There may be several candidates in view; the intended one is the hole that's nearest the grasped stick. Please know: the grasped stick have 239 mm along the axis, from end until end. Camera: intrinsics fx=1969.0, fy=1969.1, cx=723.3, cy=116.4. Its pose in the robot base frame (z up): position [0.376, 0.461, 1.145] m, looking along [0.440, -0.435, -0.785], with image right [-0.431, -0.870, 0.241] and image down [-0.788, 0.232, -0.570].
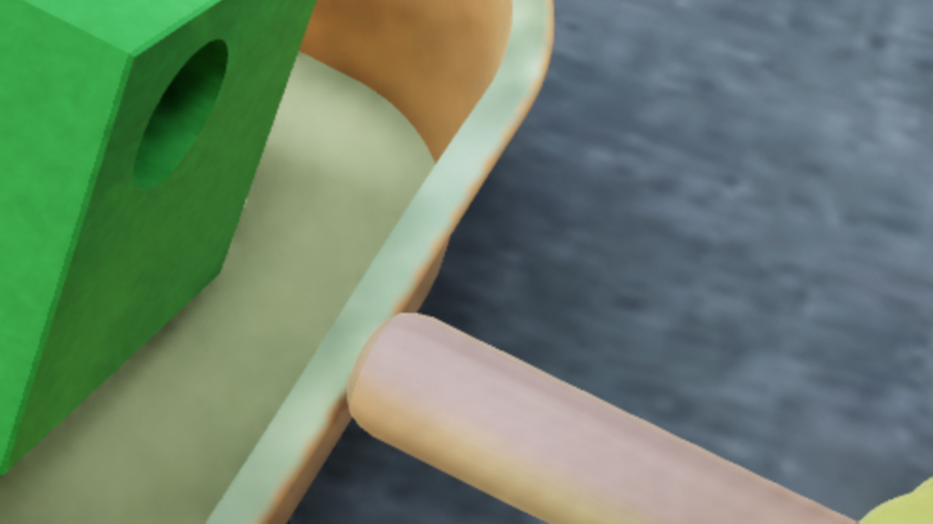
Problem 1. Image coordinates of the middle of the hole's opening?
(181, 115)
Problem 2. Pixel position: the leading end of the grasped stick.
(366, 358)
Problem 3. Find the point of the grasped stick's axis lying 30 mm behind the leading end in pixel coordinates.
(599, 469)
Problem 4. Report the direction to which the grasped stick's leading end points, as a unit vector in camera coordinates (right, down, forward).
[-0.91, -0.41, 0.10]
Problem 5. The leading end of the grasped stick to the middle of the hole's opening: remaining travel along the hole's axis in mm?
34.4 mm
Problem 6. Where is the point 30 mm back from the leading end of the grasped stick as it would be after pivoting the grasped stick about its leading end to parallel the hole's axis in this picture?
(596, 476)
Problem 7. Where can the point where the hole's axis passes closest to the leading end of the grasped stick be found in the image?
(434, 243)
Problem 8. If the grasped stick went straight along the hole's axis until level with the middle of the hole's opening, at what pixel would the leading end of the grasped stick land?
(106, 226)
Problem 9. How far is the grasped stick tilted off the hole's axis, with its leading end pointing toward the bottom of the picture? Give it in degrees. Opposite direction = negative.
2
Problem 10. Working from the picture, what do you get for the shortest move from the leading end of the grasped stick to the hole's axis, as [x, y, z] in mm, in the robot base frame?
[10.4, -12.1, 3.4]
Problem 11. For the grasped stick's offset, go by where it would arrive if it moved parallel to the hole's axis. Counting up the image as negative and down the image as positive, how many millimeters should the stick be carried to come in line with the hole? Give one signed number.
-15.6 mm
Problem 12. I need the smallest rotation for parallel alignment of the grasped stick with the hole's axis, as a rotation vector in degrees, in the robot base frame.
[3, -3, 0]
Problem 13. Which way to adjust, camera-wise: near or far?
Far.
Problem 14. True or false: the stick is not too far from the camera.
True
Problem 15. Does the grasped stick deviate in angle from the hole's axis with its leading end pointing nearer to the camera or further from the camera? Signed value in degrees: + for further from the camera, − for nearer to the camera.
3
